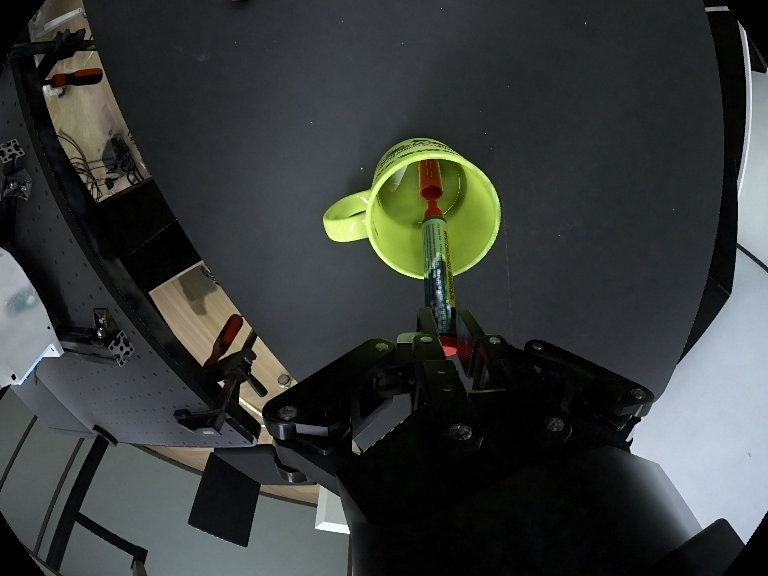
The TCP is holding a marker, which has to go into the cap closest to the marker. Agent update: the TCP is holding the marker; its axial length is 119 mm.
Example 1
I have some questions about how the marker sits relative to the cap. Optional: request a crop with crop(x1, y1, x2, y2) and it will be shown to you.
crop(380, 140, 480, 240)
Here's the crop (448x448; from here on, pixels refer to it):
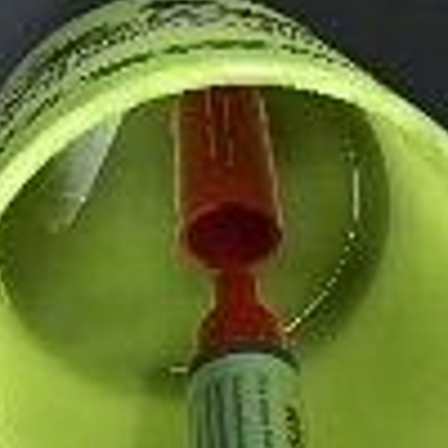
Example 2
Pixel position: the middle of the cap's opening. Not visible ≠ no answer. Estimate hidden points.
(230, 237)
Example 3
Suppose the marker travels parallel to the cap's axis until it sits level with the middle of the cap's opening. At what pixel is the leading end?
(229, 231)
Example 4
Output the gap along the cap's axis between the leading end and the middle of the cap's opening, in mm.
6.8
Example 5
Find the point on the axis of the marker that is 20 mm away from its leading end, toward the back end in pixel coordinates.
(240, 344)
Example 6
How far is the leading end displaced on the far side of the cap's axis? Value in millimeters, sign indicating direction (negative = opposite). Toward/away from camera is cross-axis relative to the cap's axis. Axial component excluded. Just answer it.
-1.6
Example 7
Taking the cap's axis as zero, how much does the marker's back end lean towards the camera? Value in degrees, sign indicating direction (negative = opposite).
6
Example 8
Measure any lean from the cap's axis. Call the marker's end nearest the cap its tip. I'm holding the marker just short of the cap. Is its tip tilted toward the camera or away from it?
Away from the camera.
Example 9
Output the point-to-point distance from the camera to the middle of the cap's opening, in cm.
24.0 cm
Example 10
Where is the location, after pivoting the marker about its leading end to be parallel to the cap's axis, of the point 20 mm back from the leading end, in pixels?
(239, 353)
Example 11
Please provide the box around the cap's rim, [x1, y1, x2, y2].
[187, 207, 274, 266]
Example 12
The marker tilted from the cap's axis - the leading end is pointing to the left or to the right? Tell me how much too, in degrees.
1 deg left
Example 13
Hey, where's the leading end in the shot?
(232, 260)
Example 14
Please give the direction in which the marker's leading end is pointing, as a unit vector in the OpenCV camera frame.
[0.04, -0.85, 0.52]
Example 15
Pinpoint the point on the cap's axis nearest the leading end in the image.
(233, 266)
